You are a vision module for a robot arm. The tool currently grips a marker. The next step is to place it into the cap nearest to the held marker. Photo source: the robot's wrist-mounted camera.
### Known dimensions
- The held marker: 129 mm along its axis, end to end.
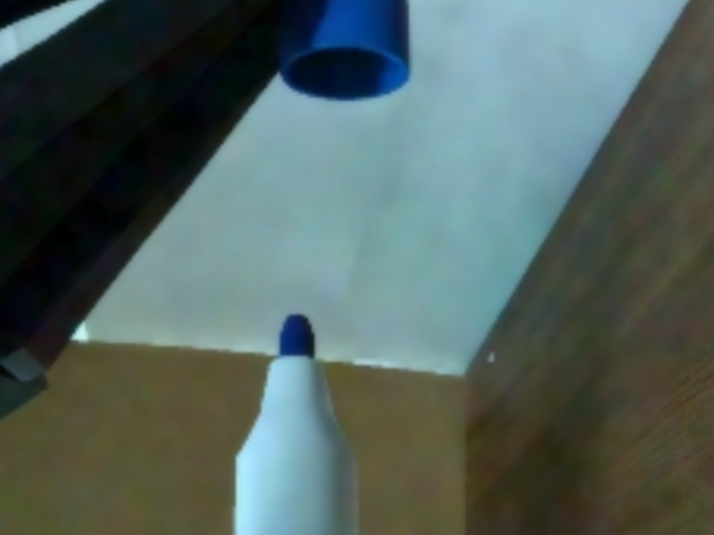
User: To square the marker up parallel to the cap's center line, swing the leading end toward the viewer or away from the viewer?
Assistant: Toward

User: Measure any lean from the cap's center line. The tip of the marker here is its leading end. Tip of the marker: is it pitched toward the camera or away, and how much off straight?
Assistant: Away, 13°

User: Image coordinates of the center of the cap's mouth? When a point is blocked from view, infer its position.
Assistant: (345, 74)

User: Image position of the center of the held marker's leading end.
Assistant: (296, 313)

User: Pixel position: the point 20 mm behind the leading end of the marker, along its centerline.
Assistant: (296, 483)

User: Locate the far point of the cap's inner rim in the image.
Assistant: (343, 97)

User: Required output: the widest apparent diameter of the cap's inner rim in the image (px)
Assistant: 115 px

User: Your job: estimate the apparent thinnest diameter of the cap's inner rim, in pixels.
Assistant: 50 px

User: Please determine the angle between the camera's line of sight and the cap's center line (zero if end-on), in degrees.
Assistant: 62°

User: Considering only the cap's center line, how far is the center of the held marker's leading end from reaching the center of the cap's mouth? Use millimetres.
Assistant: 31 mm

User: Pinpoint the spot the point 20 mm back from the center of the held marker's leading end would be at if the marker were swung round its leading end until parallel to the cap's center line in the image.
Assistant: (295, 488)

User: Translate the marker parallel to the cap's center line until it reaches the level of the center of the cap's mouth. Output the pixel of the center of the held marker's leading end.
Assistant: (299, 75)
